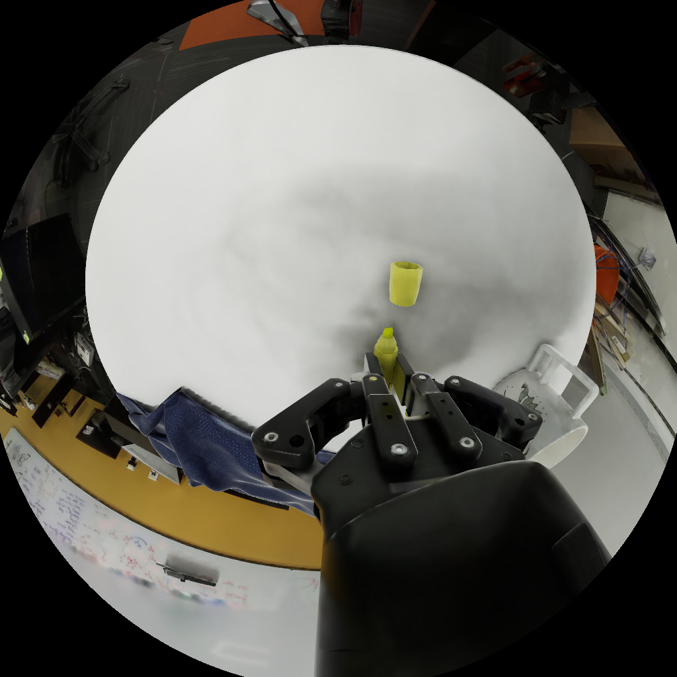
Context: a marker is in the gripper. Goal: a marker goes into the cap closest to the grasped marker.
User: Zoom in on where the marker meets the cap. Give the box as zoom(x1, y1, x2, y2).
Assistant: zoom(350, 270, 450, 370)
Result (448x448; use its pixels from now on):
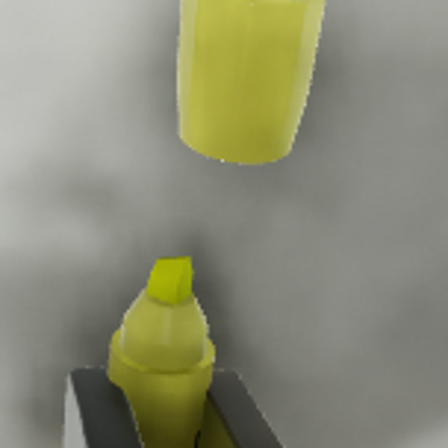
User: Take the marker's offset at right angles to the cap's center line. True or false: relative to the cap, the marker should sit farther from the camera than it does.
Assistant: True
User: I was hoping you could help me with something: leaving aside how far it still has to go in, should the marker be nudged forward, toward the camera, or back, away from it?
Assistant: back
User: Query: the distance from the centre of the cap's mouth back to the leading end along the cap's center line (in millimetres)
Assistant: 16.3
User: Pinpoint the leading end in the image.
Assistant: (176, 253)
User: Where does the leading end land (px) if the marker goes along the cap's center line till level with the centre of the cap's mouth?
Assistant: (189, 150)
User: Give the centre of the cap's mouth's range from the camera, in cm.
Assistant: 15.4 cm
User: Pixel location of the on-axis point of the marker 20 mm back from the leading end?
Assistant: (163, 370)
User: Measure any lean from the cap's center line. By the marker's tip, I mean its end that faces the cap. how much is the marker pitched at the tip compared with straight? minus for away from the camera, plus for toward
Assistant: -3.9°
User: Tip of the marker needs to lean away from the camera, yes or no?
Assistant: No
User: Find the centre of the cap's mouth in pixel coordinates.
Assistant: (235, 139)
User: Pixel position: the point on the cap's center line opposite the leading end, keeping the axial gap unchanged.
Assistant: (220, 239)
